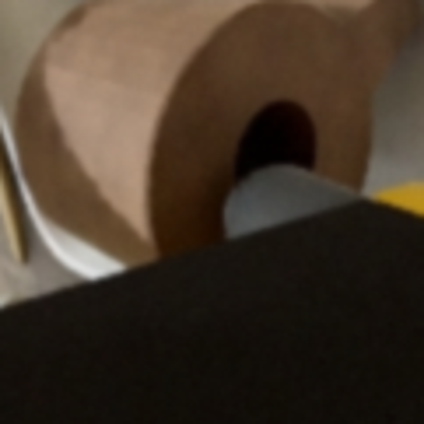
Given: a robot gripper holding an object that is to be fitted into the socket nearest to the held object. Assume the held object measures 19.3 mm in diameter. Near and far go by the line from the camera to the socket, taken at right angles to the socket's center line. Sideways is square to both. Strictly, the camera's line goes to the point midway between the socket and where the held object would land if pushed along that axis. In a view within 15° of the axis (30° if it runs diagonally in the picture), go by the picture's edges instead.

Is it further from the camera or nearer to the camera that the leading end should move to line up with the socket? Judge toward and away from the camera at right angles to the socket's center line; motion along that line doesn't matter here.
further

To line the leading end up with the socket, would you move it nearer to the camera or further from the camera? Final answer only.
further

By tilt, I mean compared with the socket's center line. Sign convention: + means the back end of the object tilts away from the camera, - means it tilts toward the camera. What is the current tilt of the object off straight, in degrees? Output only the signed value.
-11.8

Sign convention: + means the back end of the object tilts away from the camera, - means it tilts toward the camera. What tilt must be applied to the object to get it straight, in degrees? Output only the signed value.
+11.8

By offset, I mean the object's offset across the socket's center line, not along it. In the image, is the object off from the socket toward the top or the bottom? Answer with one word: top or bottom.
bottom

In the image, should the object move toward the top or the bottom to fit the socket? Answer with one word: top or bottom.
top
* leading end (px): (254, 204)
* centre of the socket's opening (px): (277, 157)
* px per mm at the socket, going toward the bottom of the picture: 5.9
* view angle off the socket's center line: 48.6°
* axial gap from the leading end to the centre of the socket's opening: 1.3 mm
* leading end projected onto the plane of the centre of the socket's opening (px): (249, 202)
